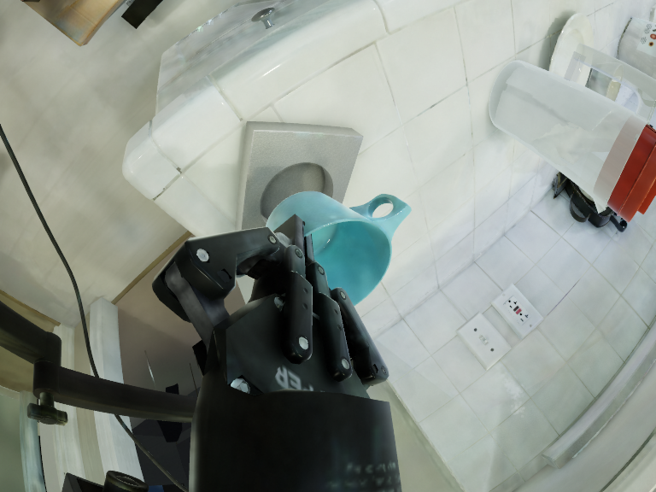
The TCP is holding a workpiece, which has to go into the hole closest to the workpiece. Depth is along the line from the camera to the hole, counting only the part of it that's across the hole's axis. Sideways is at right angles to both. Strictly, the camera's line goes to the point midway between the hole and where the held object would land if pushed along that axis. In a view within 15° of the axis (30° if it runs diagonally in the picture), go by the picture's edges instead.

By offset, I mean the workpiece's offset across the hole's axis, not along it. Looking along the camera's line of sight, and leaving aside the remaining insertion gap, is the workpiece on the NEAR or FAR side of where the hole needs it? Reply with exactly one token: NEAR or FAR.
NEAR
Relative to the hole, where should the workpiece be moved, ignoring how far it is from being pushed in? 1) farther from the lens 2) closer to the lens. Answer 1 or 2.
1
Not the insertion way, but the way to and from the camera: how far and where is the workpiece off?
6.2 mm too close to the camera
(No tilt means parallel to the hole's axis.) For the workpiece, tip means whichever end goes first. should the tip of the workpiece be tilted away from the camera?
no
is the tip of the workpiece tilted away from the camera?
yes
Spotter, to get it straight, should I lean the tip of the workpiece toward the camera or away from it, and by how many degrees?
Toward the camera, 5°
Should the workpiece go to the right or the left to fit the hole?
It should go to the right.
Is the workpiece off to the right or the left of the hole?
It's off to the left.
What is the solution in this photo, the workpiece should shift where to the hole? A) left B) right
B
